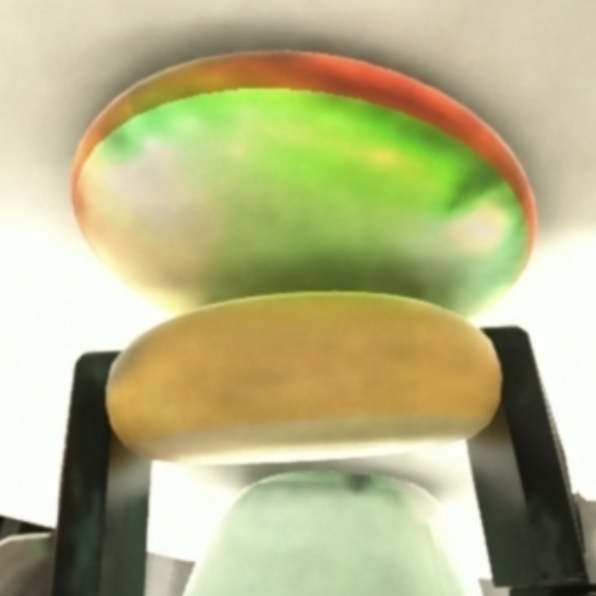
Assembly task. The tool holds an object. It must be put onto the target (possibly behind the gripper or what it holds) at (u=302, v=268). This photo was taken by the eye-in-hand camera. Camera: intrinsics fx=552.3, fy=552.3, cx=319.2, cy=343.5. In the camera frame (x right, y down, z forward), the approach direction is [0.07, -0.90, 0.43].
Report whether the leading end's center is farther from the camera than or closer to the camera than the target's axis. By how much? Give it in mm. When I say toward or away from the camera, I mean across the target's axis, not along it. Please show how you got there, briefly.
Leading end at (304, 339), target at (302, 268)
Gap along the axis ≈ 10.0 mm
Pushed straight on, it lands at (308, 289)
Its miss has a component of 19.9 px farther from the camera
Scale that way ≈ 3.12 px/mm
Offset = 19.9 / 3.12 = 6.4 mm
Answer: 6.4 mm farther
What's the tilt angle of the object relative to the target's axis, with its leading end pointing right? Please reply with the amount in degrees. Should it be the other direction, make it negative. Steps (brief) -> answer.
Leading end at (304, 339)
10 mm back along its center line: (308, 398)
If it were straight, that would be at (299, 395)
The difference has a component of 9.1 px right
At about 6.12 px/mm, that's 9.1 / 6.12 = 1.5 mm
Its back end leans asin(1.5 / 10) = 9° that way, so its leading end points left
Answer: -9
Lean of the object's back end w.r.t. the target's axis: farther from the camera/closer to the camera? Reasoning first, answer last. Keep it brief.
If it were straight, the object would be seen about 64° from end-on
It's seen about 76° from end-on
Its back end leans 76 - 64 = 12° farther from the camera, so its leading end points closer to the camera
Answer: Farther
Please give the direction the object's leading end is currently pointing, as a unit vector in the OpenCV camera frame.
[-0.07, -0.97, 0.23]
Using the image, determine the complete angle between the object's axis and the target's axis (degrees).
14
